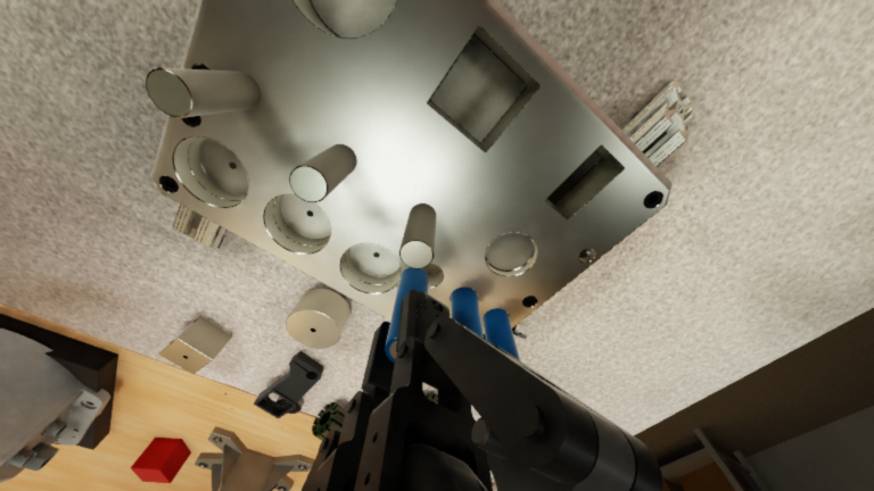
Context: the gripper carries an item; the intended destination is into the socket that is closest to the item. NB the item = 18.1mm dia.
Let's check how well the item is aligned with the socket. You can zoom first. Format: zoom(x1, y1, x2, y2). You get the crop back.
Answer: zoom(350, 240, 470, 360)
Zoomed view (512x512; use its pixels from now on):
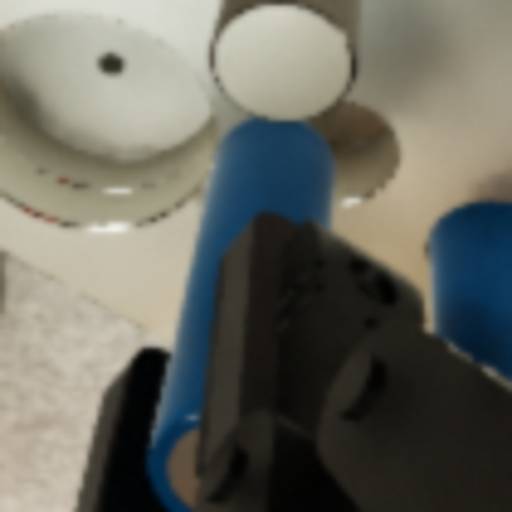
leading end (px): [274, 165]
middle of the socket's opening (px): [336, 154]
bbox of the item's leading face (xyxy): [214, 112, 334, 215]
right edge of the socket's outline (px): [397, 161]
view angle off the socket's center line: 35.7 degrees
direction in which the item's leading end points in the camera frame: [0.00, -0.40, 0.92]
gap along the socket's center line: 3 mm
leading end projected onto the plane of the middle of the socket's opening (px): [276, 153]
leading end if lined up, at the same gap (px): [335, 165]
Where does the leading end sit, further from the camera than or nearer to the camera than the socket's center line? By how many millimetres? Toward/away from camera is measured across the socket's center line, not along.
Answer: further, 1 mm
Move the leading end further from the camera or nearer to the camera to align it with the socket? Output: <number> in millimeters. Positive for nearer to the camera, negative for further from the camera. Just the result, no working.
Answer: 1
